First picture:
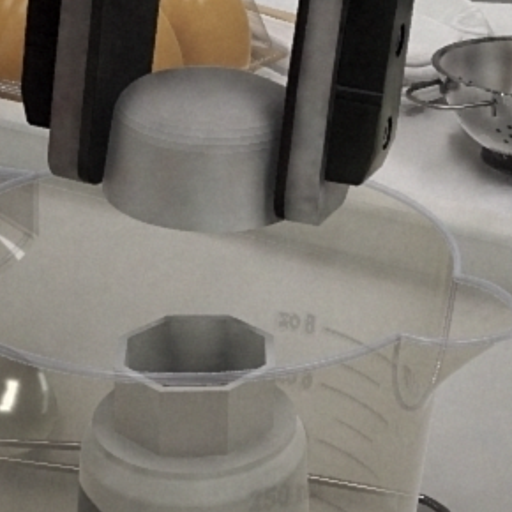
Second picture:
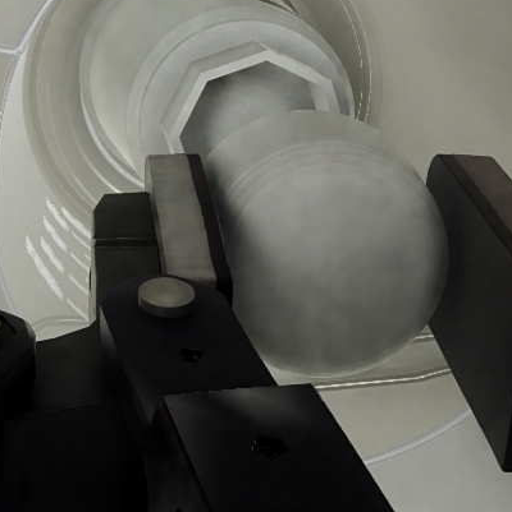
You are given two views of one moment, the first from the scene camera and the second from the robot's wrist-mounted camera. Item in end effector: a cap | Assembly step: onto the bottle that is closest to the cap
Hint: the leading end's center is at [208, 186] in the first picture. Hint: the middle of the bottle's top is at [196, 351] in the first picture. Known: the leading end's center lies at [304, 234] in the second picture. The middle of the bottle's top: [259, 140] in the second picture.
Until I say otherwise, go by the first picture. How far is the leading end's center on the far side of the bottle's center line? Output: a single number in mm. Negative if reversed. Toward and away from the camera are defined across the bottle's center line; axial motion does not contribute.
7.0

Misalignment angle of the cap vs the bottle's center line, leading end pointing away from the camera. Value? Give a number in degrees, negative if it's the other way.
3

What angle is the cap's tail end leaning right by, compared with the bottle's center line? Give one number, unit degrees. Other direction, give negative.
1
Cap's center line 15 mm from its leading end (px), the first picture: [211, 97]
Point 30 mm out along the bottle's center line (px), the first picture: [199, 174]
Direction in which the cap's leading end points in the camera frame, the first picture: [-0.11, 0.92, 0.38]
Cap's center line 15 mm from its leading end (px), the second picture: [328, 264]
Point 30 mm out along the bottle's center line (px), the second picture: [306, 189]
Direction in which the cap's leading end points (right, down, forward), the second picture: [0.03, -0.13, 0.99]
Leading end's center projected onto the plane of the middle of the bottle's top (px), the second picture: [265, 187]
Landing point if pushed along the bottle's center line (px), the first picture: [205, 330]

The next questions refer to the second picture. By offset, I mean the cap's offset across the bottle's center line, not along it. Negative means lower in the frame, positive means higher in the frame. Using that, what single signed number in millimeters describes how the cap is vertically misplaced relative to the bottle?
-7.0 mm

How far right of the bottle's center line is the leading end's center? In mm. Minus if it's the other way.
1.1

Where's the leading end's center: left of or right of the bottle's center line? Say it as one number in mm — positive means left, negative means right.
-1.1
